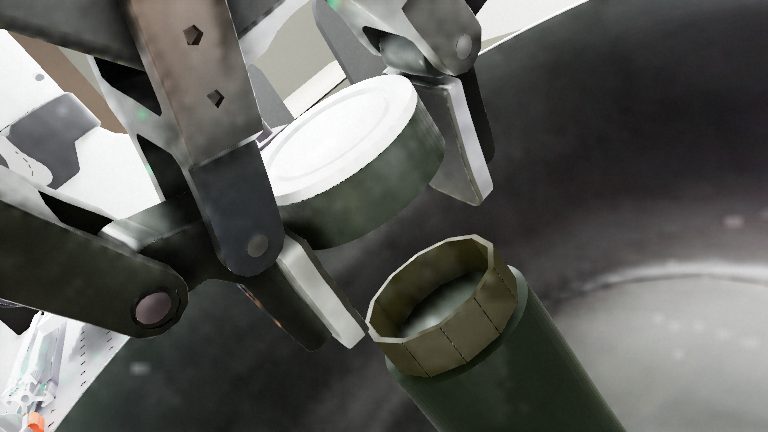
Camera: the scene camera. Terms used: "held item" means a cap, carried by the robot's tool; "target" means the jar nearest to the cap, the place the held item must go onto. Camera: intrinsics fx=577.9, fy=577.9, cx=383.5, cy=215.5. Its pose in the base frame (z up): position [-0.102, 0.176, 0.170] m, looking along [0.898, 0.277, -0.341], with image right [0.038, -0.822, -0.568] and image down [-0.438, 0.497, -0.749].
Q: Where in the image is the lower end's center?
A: [364, 184]

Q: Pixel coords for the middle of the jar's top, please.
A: [427, 285]

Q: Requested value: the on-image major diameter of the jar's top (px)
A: 153 px

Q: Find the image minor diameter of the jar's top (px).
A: 72 px

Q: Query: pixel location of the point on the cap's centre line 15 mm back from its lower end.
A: [325, 130]

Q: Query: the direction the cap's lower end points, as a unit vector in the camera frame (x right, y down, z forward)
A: [0.52, 0.72, 0.47]

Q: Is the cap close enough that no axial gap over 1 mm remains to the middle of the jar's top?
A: No

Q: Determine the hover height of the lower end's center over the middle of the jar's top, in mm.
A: 28.8 mm

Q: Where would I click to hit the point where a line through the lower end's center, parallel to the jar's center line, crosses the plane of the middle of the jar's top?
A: [435, 278]

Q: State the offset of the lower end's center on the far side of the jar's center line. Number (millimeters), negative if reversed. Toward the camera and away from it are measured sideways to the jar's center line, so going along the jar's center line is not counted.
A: 0.1

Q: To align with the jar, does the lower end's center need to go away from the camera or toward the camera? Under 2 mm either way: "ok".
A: ok

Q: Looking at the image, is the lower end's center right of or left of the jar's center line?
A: Right

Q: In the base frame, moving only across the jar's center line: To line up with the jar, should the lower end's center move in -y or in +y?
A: +y

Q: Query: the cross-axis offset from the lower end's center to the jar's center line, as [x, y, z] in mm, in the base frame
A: [-0.9, 2.3, 0.0]

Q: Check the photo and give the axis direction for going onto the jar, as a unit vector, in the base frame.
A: [0.00, 0.00, -1.00]

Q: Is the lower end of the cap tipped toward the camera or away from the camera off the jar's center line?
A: Away

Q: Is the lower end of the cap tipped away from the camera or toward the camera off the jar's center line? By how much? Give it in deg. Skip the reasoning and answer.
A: Away, 8 degrees

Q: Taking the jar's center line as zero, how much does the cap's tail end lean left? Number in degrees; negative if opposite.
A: -1

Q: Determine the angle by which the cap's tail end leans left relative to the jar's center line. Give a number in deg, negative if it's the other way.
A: -1

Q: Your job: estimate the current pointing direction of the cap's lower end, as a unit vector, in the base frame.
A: [0.12, 0.06, -0.99]

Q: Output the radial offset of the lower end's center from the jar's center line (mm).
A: 2.5 mm

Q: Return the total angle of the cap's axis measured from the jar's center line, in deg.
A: 8 degrees
